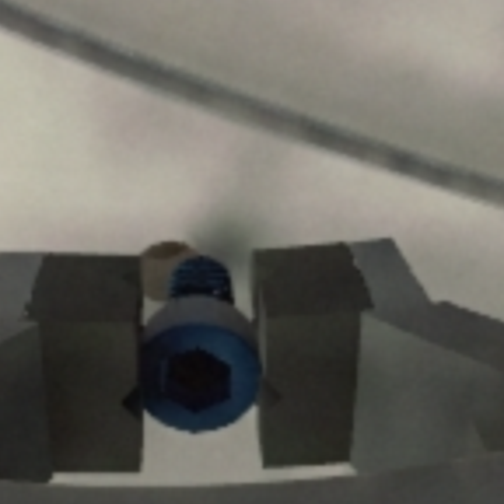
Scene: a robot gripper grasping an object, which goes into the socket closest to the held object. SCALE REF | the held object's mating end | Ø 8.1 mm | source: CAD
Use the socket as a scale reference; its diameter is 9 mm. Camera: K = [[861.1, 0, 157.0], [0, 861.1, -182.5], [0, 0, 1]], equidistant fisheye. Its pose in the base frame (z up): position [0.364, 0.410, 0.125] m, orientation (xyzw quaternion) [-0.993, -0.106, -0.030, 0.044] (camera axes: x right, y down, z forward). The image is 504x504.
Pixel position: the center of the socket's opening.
[169, 272]
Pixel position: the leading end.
[200, 283]
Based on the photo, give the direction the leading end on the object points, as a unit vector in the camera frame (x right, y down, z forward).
[0.06, 0.18, 0.98]
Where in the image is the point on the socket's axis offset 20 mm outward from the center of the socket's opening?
[184, 347]
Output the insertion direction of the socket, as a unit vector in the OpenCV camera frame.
[-0.07, 0.08, 0.99]
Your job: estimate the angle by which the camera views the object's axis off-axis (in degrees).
21°
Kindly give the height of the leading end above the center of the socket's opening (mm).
3.4 mm
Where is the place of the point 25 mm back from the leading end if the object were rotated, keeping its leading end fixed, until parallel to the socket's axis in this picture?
[229, 386]
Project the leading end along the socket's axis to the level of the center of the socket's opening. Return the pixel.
[197, 272]
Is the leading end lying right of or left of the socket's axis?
Right
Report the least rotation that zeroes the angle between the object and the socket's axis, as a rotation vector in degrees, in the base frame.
[4, 8, 0]
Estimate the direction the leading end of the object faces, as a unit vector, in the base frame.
[0.14, -0.07, -0.99]
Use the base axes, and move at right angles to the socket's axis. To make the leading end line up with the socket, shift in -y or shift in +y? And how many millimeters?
-y, 0.7 mm
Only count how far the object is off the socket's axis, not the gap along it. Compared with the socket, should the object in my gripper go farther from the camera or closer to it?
It should go closer to the camera.
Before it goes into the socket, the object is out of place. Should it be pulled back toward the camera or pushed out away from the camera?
Pulled back
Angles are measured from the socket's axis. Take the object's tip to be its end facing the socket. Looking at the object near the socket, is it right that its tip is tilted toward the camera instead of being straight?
No
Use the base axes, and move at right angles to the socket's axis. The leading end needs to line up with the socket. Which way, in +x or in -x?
-x
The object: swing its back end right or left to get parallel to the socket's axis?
Right
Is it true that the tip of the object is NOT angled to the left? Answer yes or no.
yes
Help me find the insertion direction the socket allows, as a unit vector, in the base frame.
[0.00, 0.00, -1.00]
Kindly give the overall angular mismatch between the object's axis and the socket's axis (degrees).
9°
